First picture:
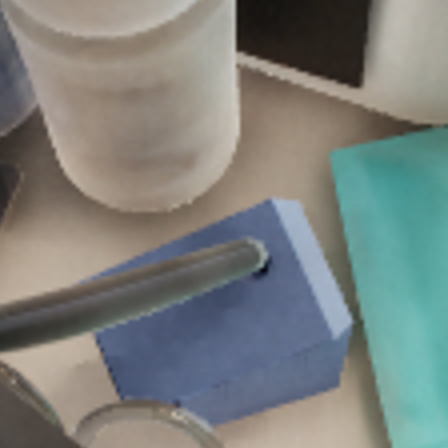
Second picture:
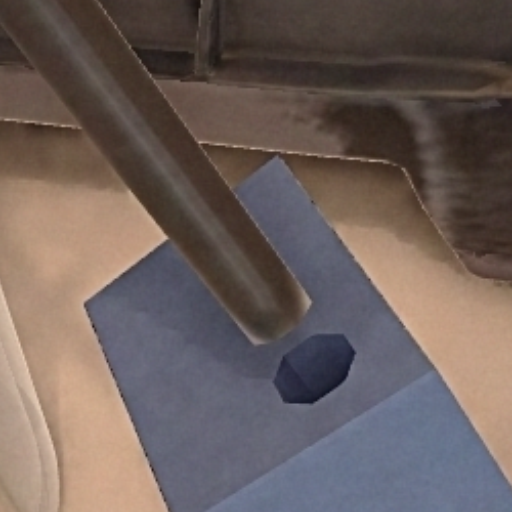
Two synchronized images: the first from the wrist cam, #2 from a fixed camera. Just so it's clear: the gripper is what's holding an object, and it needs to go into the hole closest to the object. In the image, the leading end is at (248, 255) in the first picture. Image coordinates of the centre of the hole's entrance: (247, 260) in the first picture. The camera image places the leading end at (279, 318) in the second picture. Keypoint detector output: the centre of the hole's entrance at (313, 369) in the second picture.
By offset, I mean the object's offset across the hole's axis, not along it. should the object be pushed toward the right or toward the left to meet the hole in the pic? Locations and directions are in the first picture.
toward the left
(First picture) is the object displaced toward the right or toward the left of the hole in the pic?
toward the right
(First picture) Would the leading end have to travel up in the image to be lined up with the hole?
No
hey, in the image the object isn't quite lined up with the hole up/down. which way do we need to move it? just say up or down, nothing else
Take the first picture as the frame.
down
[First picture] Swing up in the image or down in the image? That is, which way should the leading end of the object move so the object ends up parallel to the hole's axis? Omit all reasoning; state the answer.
Down
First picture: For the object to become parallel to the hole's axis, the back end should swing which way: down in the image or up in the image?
Up
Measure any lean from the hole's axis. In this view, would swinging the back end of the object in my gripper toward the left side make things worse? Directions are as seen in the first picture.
Yes
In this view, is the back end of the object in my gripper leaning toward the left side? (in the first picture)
Yes
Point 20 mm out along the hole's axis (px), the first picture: (225, 264)
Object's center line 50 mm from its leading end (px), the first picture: (93, 298)
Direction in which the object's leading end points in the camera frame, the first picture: [0.49, -0.01, 0.87]
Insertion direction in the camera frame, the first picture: [0.32, 0.07, 0.95]
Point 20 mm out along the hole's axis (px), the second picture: (191, 208)
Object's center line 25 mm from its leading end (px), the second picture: (87, 48)
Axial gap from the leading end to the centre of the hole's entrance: 0.82 cm
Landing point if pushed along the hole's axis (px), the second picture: (325, 379)
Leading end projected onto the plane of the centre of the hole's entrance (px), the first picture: (257, 253)
